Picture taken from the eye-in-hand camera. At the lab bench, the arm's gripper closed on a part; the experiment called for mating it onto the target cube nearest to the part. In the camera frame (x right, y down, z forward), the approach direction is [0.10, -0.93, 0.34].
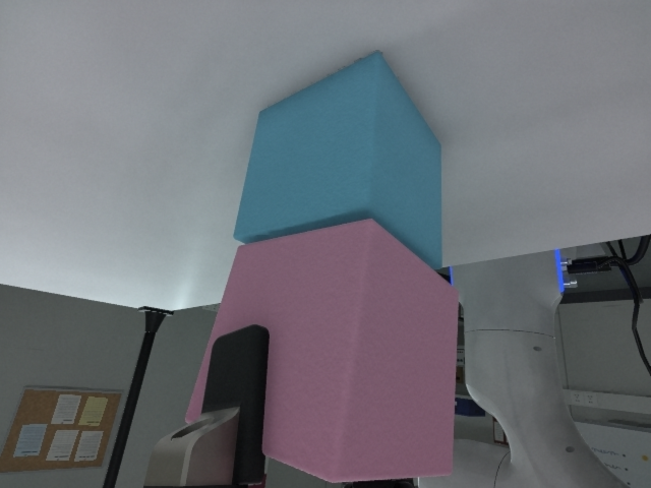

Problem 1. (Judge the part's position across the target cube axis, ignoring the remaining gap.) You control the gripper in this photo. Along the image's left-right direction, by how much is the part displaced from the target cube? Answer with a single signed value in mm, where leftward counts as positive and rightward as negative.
-4 mm

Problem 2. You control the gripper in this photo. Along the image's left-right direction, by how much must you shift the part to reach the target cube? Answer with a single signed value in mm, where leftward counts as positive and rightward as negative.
+4 mm

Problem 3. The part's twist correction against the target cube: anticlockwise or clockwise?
The twist correction is clockwise.

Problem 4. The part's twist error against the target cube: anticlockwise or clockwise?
The twist error is anticlockwise.

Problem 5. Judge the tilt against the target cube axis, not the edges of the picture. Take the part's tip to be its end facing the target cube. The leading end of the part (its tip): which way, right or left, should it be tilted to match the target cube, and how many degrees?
Left, 4°

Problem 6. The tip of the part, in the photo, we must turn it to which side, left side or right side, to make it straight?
left

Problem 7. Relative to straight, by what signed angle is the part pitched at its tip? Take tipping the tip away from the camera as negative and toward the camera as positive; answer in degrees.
-3°

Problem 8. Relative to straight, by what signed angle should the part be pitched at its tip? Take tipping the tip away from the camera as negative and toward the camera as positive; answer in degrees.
+3°

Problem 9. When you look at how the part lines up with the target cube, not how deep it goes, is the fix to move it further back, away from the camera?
Yes

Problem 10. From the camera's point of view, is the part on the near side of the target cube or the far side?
The near side.
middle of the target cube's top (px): (340, 254)
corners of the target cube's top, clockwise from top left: (230, 238), (367, 209), (444, 270), (325, 280)
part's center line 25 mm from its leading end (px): (337, 333)
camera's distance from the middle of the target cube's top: 13.7 cm
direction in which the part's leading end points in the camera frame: [0.18, -0.90, 0.39]
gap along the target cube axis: 6 mm
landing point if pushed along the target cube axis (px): (350, 253)
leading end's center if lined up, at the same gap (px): (338, 268)
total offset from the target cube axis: 5 mm
